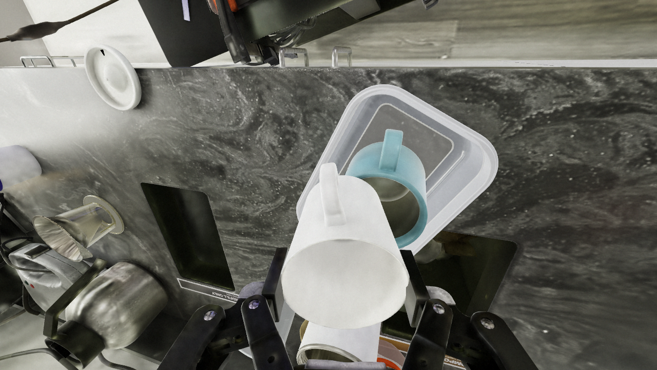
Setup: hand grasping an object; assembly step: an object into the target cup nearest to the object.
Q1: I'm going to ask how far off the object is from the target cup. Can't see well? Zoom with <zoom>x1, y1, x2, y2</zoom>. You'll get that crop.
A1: <zoom>260, 110, 500, 350</zoom>
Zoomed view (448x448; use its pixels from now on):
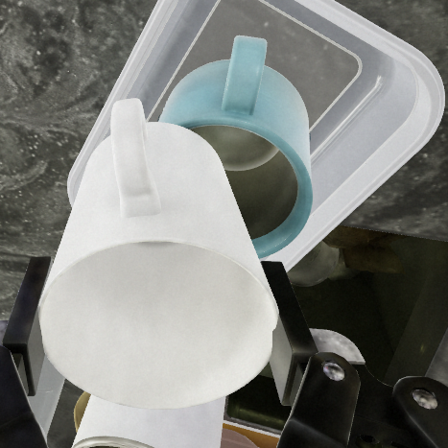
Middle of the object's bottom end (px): [153, 185]
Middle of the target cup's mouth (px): [219, 196]
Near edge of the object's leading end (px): [169, 122]
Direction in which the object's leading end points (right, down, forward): [0.04, -0.45, 0.89]
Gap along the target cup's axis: 8.7 mm
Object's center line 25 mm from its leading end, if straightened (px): [140, 218]
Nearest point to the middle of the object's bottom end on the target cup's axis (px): [217, 207]
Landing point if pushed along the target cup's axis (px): [158, 175]
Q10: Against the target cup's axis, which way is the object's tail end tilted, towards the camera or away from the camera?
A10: Towards
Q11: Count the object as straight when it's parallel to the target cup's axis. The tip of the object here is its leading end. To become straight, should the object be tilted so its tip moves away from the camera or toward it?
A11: It should be tilted so its tip moves toward the camera.
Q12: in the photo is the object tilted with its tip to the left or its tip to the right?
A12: left
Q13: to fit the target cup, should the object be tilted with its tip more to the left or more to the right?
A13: right
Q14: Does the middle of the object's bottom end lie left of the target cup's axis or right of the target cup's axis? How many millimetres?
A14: 30.2 mm left
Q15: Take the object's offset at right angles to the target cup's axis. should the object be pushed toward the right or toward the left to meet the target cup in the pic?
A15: toward the right
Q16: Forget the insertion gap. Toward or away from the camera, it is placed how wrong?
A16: Too much toward the camera
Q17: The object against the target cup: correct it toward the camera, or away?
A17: away
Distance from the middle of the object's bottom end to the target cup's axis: 30.2 mm
